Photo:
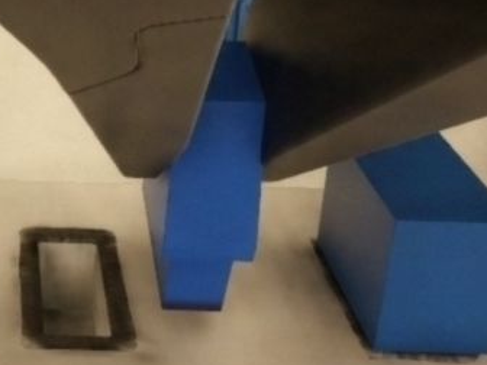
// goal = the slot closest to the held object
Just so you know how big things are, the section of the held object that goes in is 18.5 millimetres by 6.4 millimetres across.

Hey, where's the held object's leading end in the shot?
[179, 245]
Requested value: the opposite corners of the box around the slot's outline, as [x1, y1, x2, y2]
[37, 236, 113, 337]
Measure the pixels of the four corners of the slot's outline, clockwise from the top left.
[37, 236], [97, 238], [113, 337], [43, 334]
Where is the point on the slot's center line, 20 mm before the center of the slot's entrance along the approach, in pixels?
[79, 129]
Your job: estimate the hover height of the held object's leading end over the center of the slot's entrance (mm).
4.1
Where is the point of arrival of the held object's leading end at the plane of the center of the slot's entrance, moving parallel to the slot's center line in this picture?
[176, 275]
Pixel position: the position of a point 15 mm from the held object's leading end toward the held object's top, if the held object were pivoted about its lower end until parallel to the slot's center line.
[189, 130]
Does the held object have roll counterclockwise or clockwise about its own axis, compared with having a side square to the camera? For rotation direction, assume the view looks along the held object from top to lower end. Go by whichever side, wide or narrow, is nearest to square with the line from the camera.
counterclockwise
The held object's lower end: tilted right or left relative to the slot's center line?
left
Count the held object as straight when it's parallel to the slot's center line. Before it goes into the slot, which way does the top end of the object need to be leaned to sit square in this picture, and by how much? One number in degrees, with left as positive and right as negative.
3°
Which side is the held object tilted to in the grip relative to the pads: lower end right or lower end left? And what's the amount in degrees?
0 degrees
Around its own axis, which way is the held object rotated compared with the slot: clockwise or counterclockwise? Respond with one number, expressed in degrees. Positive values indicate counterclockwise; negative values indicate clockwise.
1
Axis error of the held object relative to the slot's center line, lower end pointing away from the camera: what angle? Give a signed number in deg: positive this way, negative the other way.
16
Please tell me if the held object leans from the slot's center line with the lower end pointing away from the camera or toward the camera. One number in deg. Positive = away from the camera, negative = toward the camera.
16
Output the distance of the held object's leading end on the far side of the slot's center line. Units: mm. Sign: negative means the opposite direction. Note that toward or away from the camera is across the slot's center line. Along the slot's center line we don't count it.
4.0
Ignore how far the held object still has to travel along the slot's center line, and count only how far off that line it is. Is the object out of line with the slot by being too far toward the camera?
No
